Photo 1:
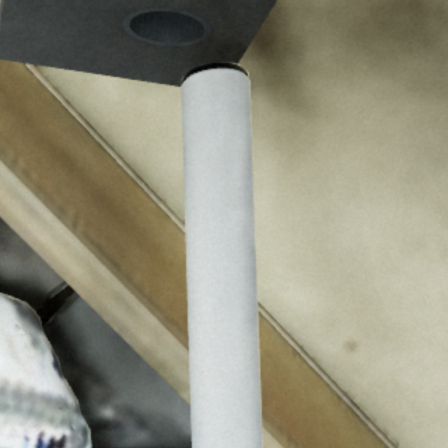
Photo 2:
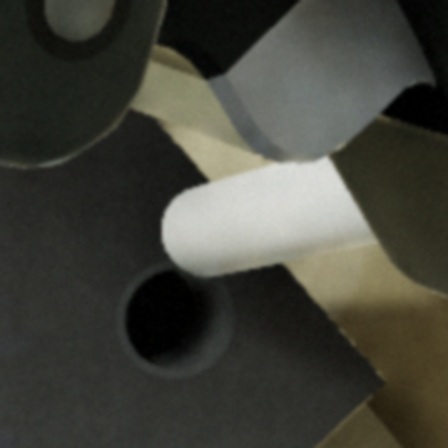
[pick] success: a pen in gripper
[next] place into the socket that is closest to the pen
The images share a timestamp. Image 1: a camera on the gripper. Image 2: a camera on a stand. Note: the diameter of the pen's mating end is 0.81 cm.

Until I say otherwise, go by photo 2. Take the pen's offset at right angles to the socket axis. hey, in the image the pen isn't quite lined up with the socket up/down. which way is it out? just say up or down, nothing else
up
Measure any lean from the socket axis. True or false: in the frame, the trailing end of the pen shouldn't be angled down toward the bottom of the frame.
False
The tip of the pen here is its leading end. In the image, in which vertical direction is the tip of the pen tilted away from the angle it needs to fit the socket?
Down
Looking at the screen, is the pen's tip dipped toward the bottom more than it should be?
Yes
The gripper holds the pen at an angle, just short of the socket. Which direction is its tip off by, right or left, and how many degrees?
Left, 6 degrees
